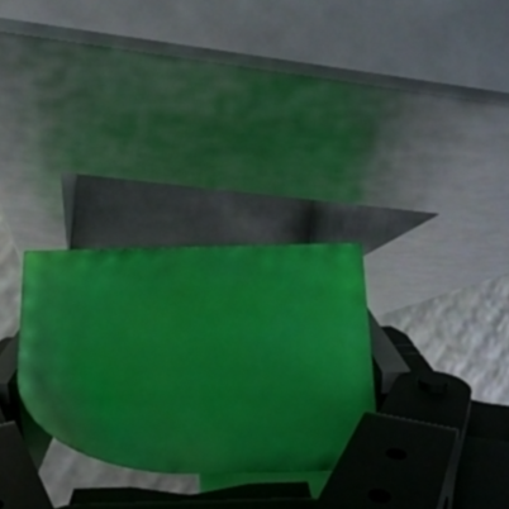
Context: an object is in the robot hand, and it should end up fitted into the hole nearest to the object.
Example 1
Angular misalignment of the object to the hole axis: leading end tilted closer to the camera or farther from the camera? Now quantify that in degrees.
Farther, 3°
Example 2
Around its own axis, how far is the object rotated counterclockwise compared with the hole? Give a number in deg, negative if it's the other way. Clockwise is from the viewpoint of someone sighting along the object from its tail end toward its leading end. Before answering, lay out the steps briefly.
Across its leading end, its midline runs from (63, 291) to (333, 285)
Matched to the hole, that would run from (59, 284) to (326, 291)
So it's rolled about 12° counterclockwise
Answer: 12
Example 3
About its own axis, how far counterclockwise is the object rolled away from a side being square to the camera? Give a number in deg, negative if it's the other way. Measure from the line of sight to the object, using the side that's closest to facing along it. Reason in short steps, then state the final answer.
Across its leading end, its midline runs from (63, 291) to (333, 285)
Square to the camera, that would run from (62, 290) to (332, 286)
So it's rolled about 2° counterclockwise
Answer: 2
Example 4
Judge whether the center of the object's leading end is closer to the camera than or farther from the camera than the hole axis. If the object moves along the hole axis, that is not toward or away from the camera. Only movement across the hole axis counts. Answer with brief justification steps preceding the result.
Leading end at (197, 288), hole at (219, 243)
Gap along the axis ≈ 6.5 mm
Pushed straight in, it lands at (199, 261)
Its miss has a component of 18.5 px farther from the camera
Scale that way ≈ 1.12 px/mm
Offset = 18.5 / 1.12 = 16.5 mm
Answer: Farther
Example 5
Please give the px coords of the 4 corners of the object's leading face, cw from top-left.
(23, 250), (362, 241), (314, 313), (89, 319)
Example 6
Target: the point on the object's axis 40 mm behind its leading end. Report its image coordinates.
(200, 468)
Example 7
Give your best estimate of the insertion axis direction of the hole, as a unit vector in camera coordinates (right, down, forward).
[0.05, -0.98, 0.21]
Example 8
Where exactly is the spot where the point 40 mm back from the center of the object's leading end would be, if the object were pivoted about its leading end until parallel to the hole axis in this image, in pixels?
(188, 467)
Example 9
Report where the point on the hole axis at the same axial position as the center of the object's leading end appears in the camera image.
(218, 273)
